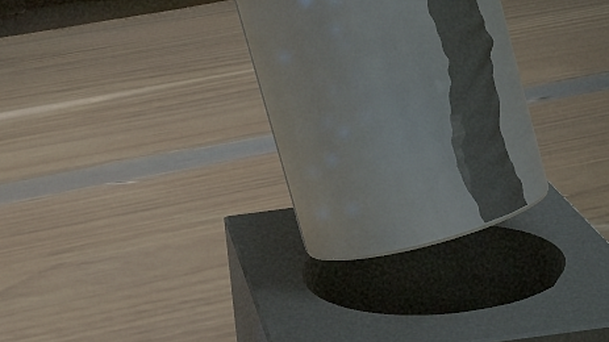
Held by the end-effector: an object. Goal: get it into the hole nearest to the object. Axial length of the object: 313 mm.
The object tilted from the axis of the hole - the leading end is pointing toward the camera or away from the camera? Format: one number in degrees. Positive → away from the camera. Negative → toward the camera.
-8
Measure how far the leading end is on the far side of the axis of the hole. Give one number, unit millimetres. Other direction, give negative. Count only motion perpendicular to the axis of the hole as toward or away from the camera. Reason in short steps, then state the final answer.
Leading end at (425, 223), hole at (432, 266)
Gap along the axis ≈ 7.3 mm
Pushed straight in, it lands at (427, 260)
Its miss has a component of 5.8 px away from the camera
Scale that way ≈ 1.89 px/mm
Offset = 5.8 / 1.89 = 3.1 mm
So: +3.1
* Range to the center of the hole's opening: 33.5 cm
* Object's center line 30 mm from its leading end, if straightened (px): (414, 64)
